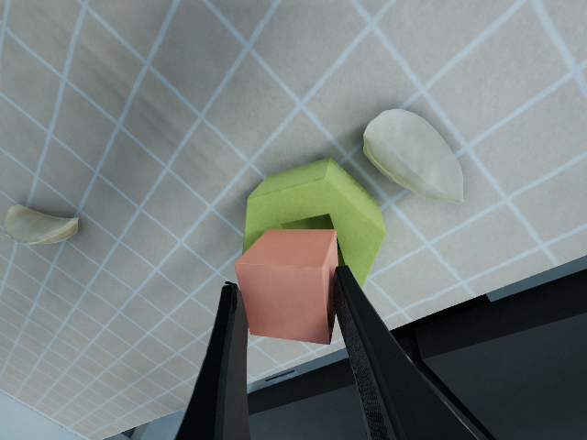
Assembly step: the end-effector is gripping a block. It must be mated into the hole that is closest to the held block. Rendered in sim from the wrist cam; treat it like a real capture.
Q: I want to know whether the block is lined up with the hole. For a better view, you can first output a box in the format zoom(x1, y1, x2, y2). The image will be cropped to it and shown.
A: zoom(200, 170, 380, 350)
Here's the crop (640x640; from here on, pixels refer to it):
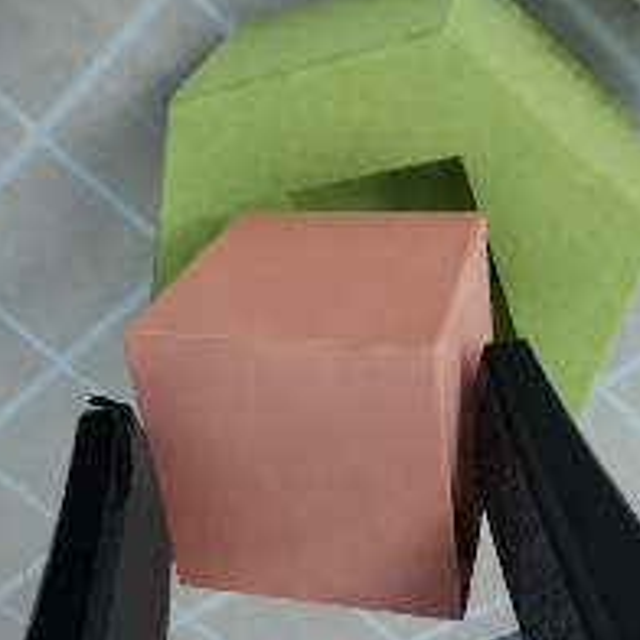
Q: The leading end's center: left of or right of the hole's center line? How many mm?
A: 0 mm
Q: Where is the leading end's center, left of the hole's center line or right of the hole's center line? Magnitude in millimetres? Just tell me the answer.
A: 0 mm
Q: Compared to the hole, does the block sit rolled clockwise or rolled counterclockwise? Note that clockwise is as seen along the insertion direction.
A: clockwise
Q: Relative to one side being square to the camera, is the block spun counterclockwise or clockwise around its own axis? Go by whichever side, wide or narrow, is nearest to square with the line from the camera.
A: counterclockwise
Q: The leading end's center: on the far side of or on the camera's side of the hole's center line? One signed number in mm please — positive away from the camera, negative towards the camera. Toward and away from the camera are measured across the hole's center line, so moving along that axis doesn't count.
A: 0
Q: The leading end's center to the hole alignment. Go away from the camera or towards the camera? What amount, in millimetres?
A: 0 mm
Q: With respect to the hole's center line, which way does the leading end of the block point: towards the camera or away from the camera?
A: away
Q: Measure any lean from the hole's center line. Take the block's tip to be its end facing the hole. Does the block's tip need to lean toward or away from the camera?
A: It needs to lean toward the camera.
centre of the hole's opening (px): x=380, y=279
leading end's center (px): x=371, y=322
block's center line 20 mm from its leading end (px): x=331, y=402
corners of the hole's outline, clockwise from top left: x=233, y=204, x=460, y=153, x=523, y=354, x=313, y=384
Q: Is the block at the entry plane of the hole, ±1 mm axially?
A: no
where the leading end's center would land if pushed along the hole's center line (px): x=381, y=281
